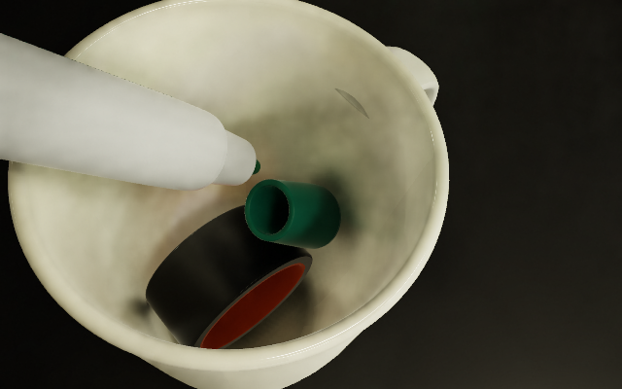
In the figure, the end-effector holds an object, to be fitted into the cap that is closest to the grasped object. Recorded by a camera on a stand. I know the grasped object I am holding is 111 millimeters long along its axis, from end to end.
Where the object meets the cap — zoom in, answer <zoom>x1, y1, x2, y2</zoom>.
<zoom>30, 50, 310, 330</zoom>
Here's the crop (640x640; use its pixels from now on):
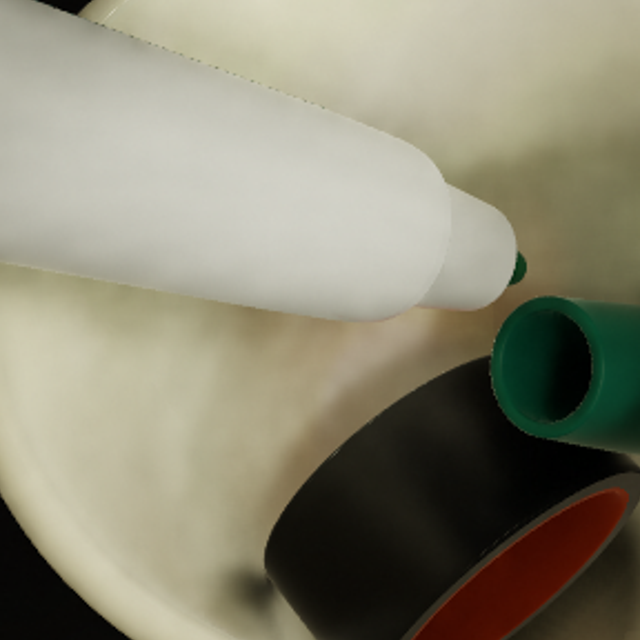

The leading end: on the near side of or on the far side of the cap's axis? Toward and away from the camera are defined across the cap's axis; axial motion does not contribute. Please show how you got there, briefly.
Leading end at (515, 269), cap at (543, 366)
Gap along the axis ≈ 9.9 mm
Pushed straight in, it lands at (571, 283)
Its miss has a component of 10.1 px to the near side
Scale that way ≈ 6.99 px/mm
Offset = 10.1 / 6.99 = 1.4 mm
Answer: Near side

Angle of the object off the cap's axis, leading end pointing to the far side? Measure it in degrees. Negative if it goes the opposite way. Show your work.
Leading end at (515, 269)
50 mm back along its center line: (111, 158)
If it were straight, that would be at (91, 158)
The difference has a component of 19.0 px to the near side
At about 7.84 px/mm, that's 19.0 / 7.84 = 2.4 mm
Its rear end leans asin(2.4 / 50) = 3° that way, so its leading end points to the far side
Answer: 3
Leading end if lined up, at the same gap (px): (486, 357)
